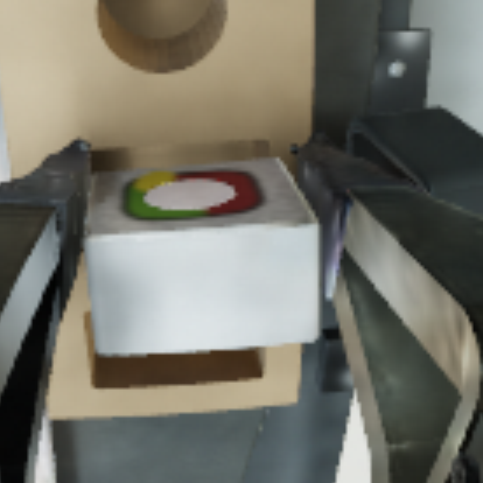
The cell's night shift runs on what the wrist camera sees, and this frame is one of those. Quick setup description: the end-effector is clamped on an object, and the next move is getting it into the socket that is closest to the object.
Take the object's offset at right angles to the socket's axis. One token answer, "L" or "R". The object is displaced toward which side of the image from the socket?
R
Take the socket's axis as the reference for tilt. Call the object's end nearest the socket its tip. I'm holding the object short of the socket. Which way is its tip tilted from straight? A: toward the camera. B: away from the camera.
B
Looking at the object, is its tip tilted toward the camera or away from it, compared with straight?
away
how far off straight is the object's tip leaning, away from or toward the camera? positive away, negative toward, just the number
+9.2°
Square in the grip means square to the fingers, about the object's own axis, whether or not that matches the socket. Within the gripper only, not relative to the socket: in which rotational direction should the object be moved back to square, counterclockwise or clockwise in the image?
Clockwise
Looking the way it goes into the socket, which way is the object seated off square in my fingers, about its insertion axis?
Counterclockwise
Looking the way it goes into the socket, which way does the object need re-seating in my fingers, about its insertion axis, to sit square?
Clockwise
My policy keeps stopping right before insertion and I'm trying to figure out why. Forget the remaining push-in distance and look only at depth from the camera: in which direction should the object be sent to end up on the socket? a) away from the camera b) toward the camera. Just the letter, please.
b
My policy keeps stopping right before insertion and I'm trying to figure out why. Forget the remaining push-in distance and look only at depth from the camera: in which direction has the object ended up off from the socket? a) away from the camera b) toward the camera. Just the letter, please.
a
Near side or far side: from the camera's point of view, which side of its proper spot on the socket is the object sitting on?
Far side
